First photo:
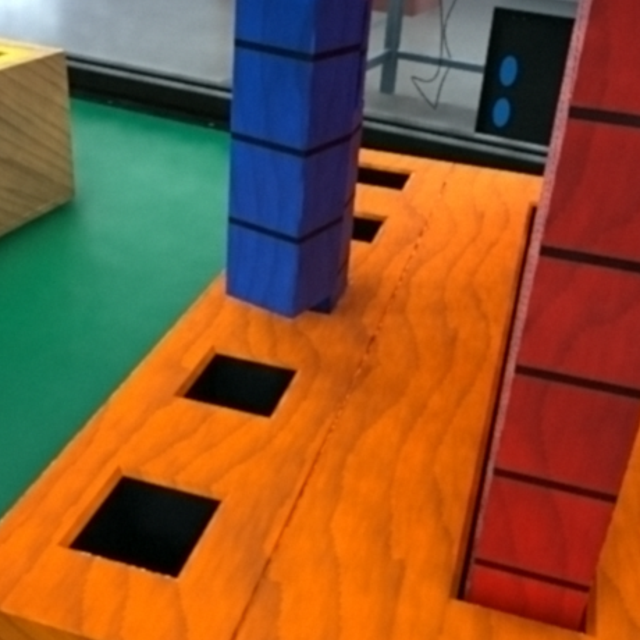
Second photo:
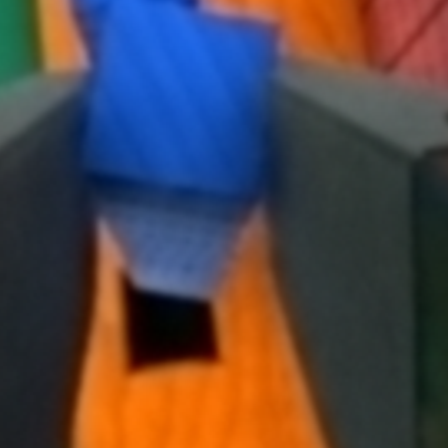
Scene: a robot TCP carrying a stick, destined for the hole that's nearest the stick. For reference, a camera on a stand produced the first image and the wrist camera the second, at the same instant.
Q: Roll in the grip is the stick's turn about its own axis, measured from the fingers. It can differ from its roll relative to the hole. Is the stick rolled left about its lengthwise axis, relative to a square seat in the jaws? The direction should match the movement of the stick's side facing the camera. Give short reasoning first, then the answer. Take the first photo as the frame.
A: Across its leading end, its midline runs from [248, 282] to [315, 306]
Square in the fingers, that would run from [243, 285] to [319, 302]
So it's rolled about 13° left
So: yes
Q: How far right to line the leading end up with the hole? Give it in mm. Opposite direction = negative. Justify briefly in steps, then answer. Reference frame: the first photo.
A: Leading end at [281, 294], hole at [241, 379]
Gap along the axis ≈ 12.5 mm
Pushed straight in, it lands at [277, 355]
Its miss has a component of 35.4 px right
Scale that way ≈ 5.73 px/mm
Offset = 35.4 / 5.73 = 6.2 mm
So: -6.2
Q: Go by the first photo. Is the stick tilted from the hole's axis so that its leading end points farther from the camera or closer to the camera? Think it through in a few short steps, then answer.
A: If it were straight, the stick would be seen about 62° from end-on
It's seen about 64° from end-on
Its back end leans 64 - 62 = 2° farther from the camera, so its leading end points closer to the camera
So: closer
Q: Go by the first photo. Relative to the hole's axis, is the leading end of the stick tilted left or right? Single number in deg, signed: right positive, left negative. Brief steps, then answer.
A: Leading end at [281, 294]
30 mm back along its center line: [292, 122]
If it were straight, that would be at [290, 124]
The difference has a component of 2.4 px right
At about 6.41 px/mm, that's 2.4 / 6.41 = 0.4 mm
Its back end leans asin(0.4 / 30) = 1° that way, so its leading end points left
So: -1
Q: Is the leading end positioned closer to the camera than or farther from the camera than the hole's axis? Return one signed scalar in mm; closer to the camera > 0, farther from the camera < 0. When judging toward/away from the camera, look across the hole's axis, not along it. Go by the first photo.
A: -8.2
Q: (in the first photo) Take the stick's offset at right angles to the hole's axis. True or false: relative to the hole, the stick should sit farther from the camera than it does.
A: False
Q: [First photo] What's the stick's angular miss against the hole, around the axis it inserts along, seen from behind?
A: 16 degrees clockwise
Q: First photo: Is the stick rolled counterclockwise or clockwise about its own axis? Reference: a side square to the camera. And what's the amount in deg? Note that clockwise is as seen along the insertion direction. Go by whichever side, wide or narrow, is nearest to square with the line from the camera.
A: clockwise, 33°
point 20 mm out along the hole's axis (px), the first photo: [244, 274]
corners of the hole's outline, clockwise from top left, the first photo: [214, 346], [301, 364], [271, 416], [177, 395]
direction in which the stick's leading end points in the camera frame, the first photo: [-0.08, 0.89, 0.45]
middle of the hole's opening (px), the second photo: [169, 314]
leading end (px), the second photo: [182, 249]
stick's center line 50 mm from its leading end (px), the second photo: [182, 217]
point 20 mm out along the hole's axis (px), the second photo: [168, 313]
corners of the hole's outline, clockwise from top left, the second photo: [117, 270], [210, 258], [223, 360], [127, 373]
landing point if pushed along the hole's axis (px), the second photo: [182, 253]
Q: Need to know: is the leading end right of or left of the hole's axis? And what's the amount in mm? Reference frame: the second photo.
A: right, 2.1 mm
